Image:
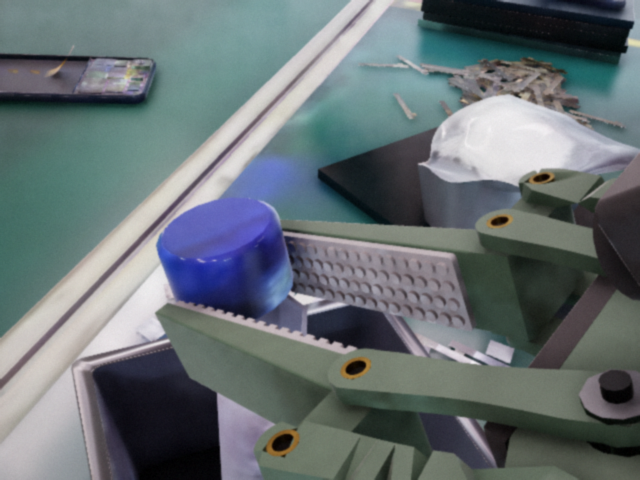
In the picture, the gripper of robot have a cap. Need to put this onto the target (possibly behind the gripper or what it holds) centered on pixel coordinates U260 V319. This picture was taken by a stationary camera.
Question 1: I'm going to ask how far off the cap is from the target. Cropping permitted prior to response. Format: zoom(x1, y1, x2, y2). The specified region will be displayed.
zoom(110, 160, 390, 440)
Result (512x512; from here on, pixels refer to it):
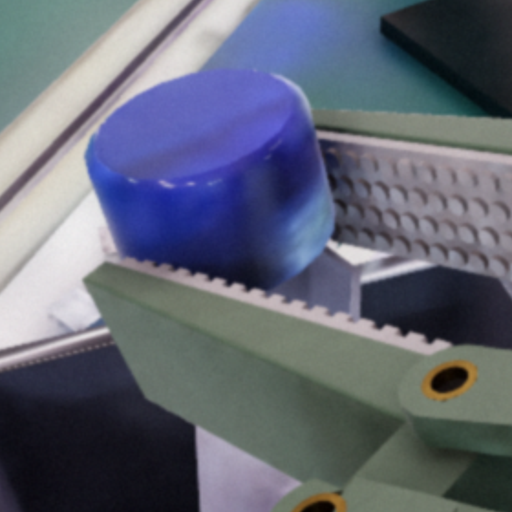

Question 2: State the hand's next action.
Swing the cap's rear end 12.7° to the right and 5.5° nearer to the camera, pivoting on its bottom. Move the cap 6.9 mm to the right and 8.8 mm nearer to the camera. Then guide it straight on.

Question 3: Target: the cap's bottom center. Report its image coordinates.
(229, 235)

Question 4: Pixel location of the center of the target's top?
(274, 291)

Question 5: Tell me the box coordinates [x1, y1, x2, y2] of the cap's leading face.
[124, 173, 334, 306]

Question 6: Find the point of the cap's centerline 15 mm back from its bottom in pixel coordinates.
(205, 157)

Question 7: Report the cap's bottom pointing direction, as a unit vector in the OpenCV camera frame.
[0.18, 0.83, 0.53]

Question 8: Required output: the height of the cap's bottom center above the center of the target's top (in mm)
4.1

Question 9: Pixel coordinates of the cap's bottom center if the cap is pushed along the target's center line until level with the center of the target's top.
(229, 254)

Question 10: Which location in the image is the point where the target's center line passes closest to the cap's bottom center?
(274, 272)

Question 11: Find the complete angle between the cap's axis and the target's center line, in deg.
13.8
